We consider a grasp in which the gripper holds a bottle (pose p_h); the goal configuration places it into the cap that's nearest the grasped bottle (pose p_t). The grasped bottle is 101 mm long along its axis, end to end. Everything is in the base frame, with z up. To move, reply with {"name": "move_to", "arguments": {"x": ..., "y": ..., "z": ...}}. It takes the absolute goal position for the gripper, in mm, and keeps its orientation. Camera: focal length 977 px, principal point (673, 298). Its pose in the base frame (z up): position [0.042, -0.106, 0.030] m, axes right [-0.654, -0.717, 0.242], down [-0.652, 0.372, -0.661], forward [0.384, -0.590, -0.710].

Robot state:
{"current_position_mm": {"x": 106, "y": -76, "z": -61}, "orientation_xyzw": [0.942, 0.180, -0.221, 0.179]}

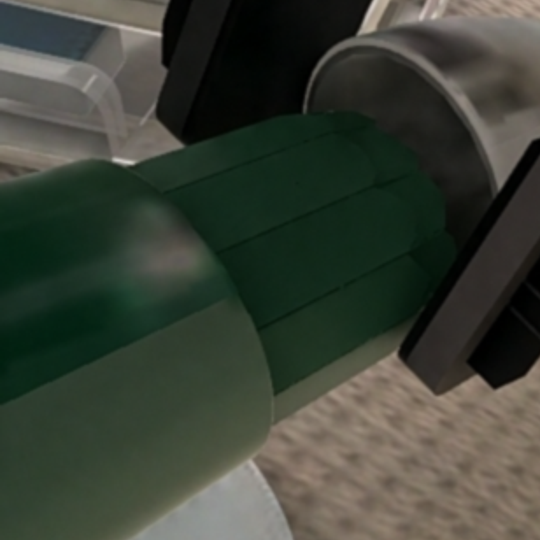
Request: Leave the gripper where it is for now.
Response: {"name": "move_to", "arguments": {"x": 106, "y": -76, "z": -61}}
